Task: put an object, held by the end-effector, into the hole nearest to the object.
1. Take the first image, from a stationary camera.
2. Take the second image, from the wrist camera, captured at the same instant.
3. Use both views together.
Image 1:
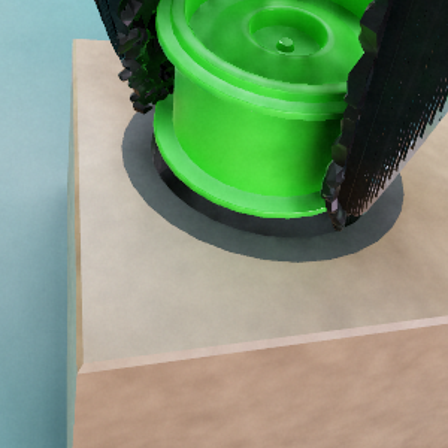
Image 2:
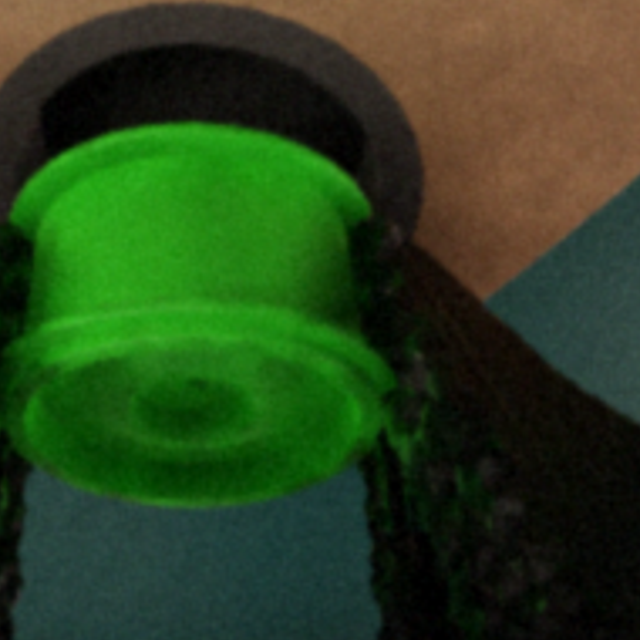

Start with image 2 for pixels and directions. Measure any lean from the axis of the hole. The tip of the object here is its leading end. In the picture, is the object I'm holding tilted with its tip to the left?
Yes
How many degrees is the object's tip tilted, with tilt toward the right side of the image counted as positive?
-4°
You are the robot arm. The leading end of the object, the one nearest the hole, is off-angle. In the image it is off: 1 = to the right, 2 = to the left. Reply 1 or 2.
2
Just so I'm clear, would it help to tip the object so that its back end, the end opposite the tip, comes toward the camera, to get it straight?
Yes
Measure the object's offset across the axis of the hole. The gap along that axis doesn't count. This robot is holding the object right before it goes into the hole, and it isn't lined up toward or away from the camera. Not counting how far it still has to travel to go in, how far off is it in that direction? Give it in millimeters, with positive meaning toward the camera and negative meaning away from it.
-0.9 mm
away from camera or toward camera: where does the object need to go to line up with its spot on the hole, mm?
toward camera, 0.9 mm
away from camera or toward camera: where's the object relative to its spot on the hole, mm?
away from camera, 0.9 mm
